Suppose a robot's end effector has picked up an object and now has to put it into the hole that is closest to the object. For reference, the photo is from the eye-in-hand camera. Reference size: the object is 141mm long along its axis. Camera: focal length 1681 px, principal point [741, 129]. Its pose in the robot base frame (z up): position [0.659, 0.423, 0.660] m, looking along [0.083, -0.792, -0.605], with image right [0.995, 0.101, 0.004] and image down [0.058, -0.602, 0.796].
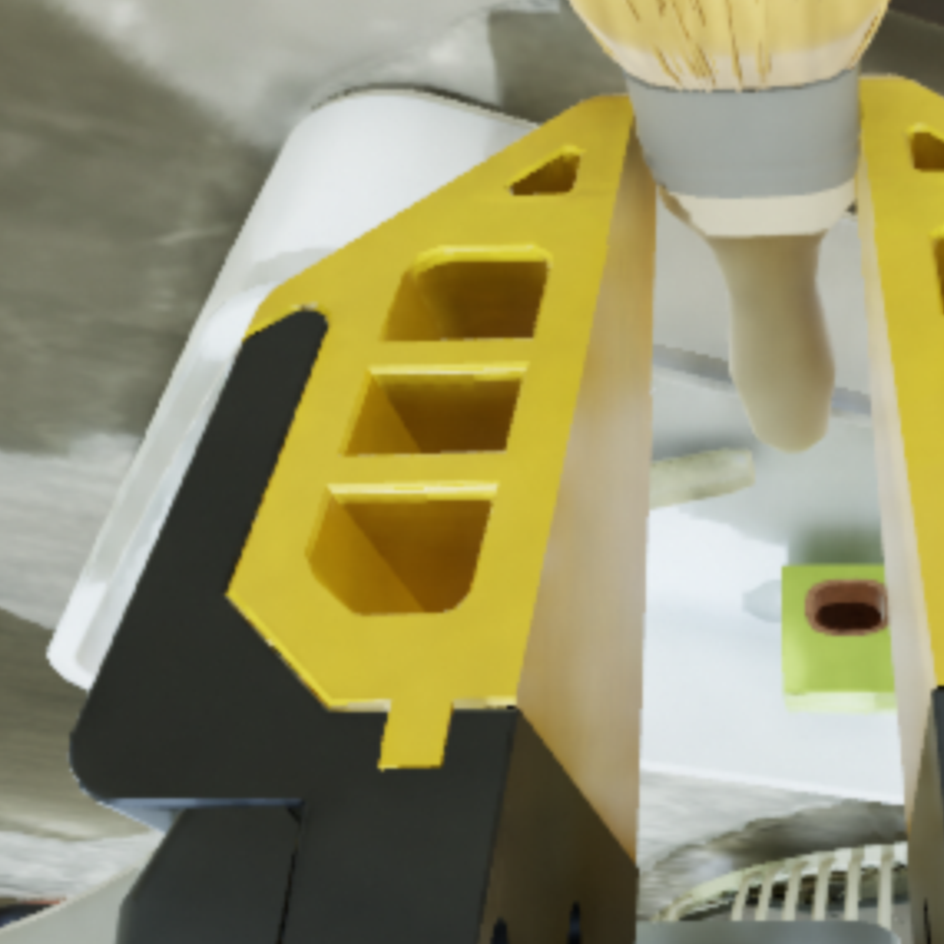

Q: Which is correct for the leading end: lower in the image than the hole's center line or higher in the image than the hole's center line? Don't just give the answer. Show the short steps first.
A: Leading end at [792, 438], hole at [849, 607]
Gap along the axis ≈ 128.1 mm
Pushed straight in, it lands at [807, 594]
Its miss has a component of 12.7 px toward the top of the picture
Scale that way ≈ 5.03 px/mm
Offset = 12.7 / 5.03 = 2.5 mm
Answer: Higher

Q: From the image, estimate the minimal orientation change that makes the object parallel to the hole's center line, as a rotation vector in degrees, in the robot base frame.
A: [1, 0, -1]

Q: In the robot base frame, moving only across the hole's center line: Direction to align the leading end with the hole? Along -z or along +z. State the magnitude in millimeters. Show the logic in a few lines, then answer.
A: Move right ≈ 8.4 mm, along [0.99, 0.15, 0.01]
Move toward the bottom of the picture ≈ 2.5 mm, along [0.02, -0.22, 0.98]
z: 8.4 × 0.01 + 2.5 × 0.98 = 2.5 mm
Answer: +z, 2.5 mm

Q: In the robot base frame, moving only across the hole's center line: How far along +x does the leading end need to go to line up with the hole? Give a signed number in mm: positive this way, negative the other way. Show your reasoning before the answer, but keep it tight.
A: Move right ≈ 8.4 mm, along [0.99, 0.15, 0.01]
Move toward the bottom of the picture ≈ 2.5 mm, along [0.02, -0.22, 0.98]
x: 8.4 × 0.99 + 2.5 × 0.02 = 8.4 mm
Answer: +8.4

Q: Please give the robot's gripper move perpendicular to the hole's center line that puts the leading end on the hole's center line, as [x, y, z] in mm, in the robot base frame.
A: [8.3, 0.7, 2.6]

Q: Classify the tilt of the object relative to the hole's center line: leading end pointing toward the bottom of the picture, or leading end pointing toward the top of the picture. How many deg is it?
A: Down, 1 degree

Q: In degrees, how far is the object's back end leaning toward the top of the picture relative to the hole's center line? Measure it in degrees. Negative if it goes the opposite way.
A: +1

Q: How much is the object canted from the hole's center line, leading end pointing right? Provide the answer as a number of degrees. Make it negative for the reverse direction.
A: +1
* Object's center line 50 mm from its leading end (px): [776, 318]
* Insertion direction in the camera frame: [0.05, 0.42, 0.91]
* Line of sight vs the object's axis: 15 degrees
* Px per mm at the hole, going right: 4.9
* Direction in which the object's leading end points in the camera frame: [0.06, 0.43, 0.90]
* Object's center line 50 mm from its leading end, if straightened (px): [781, 323]
